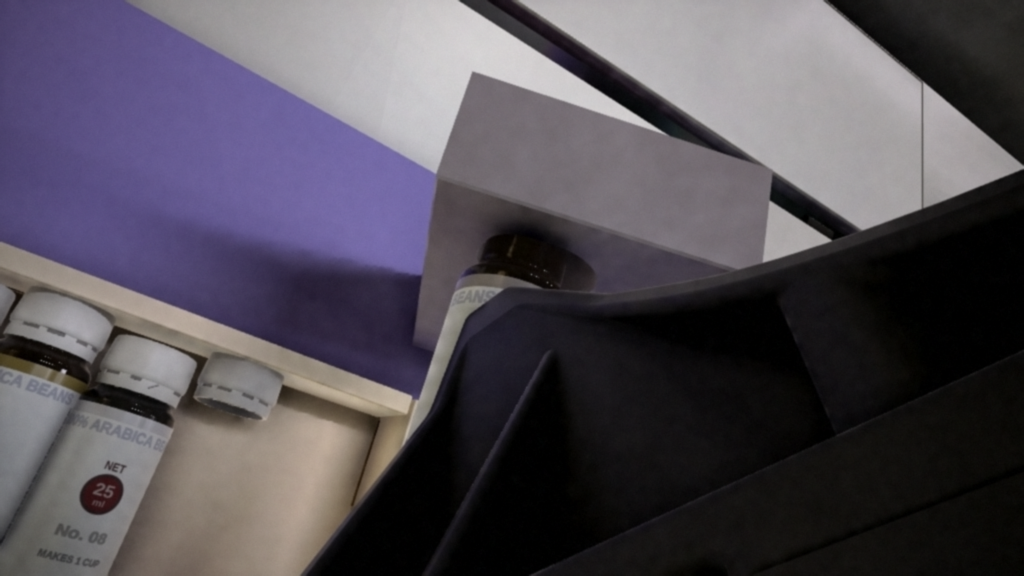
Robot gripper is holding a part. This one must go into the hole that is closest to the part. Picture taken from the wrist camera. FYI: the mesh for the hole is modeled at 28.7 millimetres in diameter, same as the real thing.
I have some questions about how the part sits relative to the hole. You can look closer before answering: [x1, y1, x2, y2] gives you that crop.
[420, 90, 690, 360]
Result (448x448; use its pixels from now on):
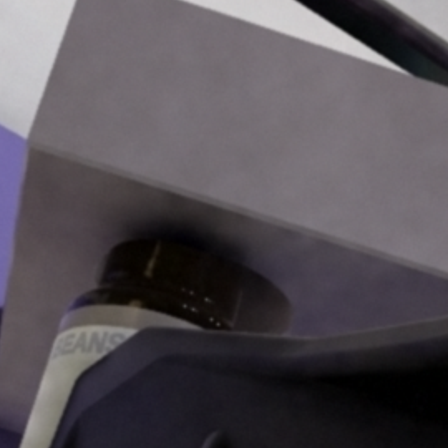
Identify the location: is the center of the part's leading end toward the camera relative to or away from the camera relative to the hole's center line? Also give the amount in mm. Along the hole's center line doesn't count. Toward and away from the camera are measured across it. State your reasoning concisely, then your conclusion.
Leading end at (174, 276), hole at (192, 298)
Gap along the axis ≈ 2.9 mm
Pushed straight in, it lands at (179, 256)
Its miss has a component of 36.4 px toward the camera
Scale that way ≈ 3.28 px/mm
Offset = 36.4 / 3.28 = 11.1 mm
Answer: toward, 11.1 mm
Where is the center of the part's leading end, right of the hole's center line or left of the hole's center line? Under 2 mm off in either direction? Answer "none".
left
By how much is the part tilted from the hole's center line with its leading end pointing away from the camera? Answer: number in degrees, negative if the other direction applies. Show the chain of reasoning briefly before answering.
If it were straight, the part would be seen about 64° from end-on
It's seen about 64° from end-on
Its tail end leans 64 - 64 = 0°
Answer: 0
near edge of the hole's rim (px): (206, 251)
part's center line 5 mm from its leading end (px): (164, 309)
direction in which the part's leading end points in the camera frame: [0.26, -0.88, 0.39]
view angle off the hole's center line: 64 degrees
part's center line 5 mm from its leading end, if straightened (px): (164, 309)
